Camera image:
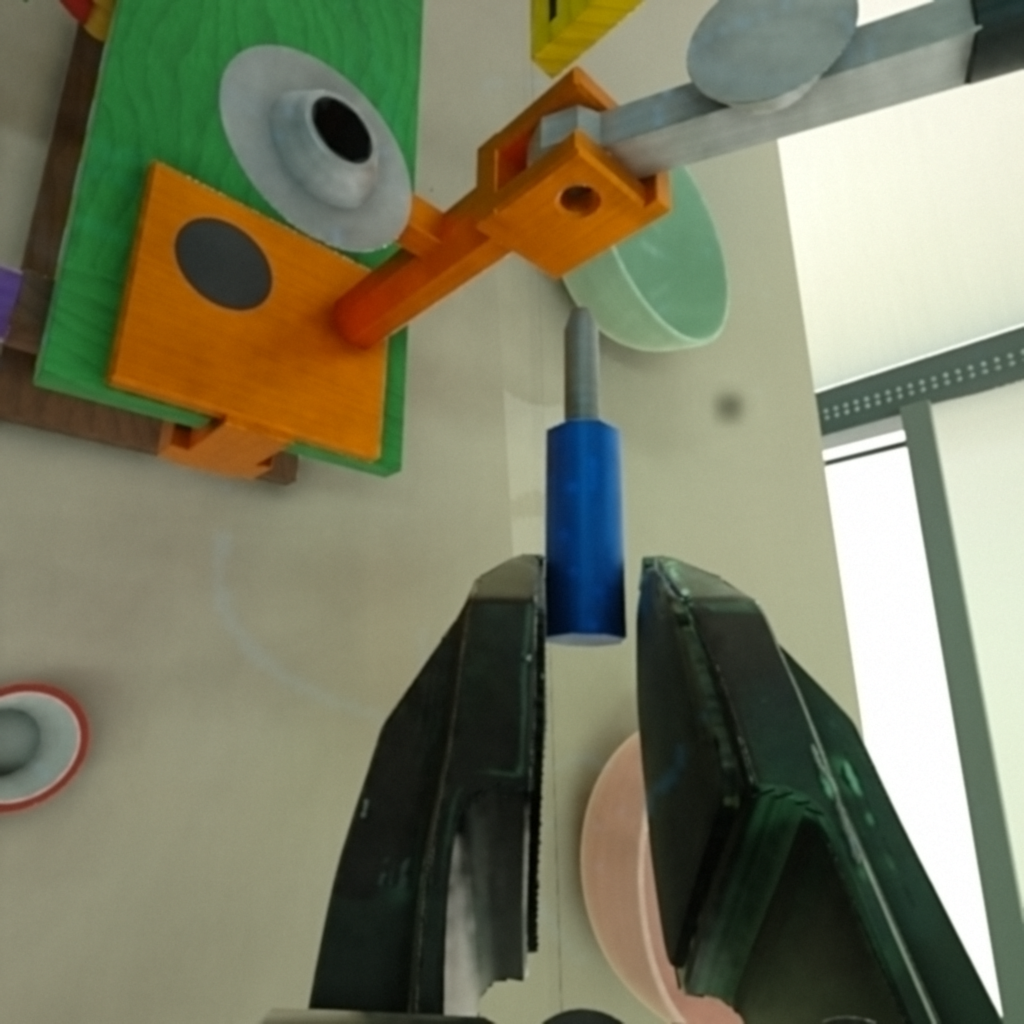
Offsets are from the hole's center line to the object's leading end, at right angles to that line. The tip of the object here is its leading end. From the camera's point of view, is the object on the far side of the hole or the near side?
The far side
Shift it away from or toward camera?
Toward
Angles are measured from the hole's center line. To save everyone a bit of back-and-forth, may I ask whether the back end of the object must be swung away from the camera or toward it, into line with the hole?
Away
